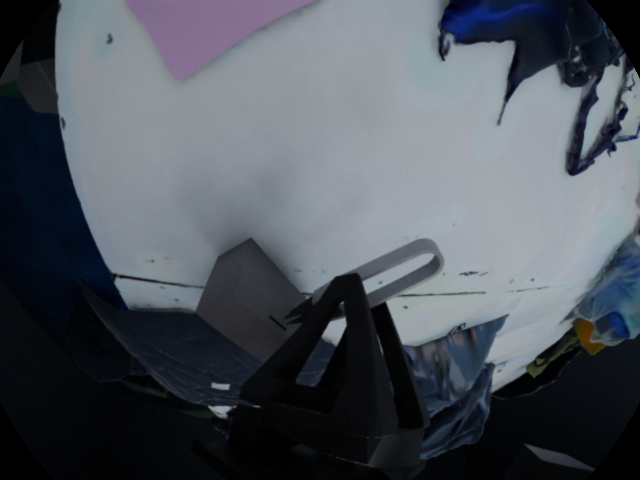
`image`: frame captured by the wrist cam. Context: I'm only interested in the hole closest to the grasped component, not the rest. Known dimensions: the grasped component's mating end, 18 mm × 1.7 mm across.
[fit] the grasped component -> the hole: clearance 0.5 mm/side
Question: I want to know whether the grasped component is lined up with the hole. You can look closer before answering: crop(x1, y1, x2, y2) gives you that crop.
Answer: crop(250, 260, 350, 360)
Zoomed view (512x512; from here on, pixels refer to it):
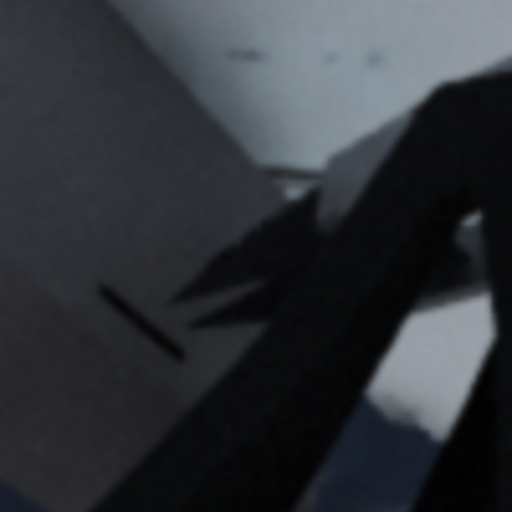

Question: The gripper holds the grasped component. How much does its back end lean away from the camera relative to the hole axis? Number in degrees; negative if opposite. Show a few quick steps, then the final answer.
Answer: If it were straight, the grasped component would be seen about 60° from end-on
It's seen about 52° from end-on
Its back end leans 60 - 52 = 8° nearer to the camera, so its leading end points further from the camera
=> -8

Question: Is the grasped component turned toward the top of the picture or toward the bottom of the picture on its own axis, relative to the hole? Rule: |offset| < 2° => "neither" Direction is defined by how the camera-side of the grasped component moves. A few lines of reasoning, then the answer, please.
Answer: Across its leading end, its midline runs from (160, 304) to (186, 330)
Matched to the hole, that would run from (159, 307) to (187, 327)
So it's rolled about 11° toward the top of the picture
=> Up

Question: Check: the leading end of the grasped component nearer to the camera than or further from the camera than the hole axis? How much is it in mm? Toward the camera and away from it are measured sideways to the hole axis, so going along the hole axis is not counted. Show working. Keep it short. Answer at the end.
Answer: Leading end at (173, 317), hole at (143, 324)
Gap along the axis ≈ 4.9 mm
Pushed straight in, it lands at (143, 328)
Its miss has a component of 0.9 px nearer to the camera
Scale that way ≈ 3.9 px/mm
Offset = 0.9 / 3.9 = 0.2 mm
=> 0.2 mm nearer
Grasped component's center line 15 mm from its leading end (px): (262, 283)
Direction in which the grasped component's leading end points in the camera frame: [-0.81, 0.45, 0.38]
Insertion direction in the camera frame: [-0.87, 0.43, 0.25]
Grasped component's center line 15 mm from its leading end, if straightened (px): (271, 280)
